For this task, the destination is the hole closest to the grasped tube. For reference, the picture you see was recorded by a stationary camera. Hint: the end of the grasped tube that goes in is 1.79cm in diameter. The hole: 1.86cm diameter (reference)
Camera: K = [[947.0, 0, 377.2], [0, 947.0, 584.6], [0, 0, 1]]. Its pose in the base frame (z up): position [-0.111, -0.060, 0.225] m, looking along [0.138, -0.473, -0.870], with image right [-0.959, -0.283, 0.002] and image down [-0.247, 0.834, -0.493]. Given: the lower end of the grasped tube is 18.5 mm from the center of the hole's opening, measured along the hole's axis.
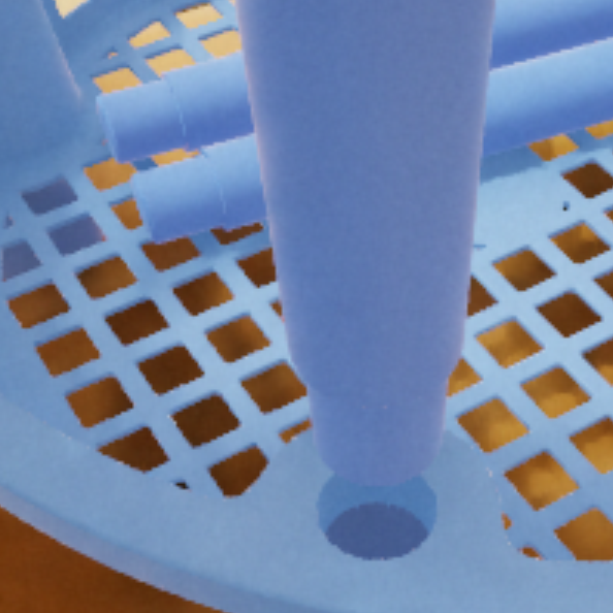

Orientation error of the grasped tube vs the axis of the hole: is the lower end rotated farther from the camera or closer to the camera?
farther

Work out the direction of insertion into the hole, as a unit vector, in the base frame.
[0.00, 0.00, -1.00]

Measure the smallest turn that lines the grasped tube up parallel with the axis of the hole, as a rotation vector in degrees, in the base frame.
[3, 0, 0]

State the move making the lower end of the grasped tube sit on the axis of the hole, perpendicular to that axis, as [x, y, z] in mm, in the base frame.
[0.4, -0.4, 0.0]

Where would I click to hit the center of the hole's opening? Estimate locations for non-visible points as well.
(377, 508)

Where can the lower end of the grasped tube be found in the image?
(378, 435)

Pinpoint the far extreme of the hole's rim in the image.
(377, 459)

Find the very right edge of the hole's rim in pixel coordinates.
(437, 508)

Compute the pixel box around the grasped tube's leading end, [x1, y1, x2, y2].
[314, 384, 443, 490]

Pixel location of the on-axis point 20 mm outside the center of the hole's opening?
(377, 426)

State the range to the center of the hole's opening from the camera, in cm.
14.8 cm

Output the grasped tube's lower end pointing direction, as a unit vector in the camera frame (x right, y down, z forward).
[0.02, 0.45, 0.89]

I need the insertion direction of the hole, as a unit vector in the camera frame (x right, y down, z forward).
[0.00, 0.49, 0.87]

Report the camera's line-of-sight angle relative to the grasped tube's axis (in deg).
36°

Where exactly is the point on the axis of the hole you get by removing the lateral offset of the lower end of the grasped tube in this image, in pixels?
(377, 432)

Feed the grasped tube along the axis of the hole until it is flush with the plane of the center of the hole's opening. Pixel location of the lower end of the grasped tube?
(378, 510)
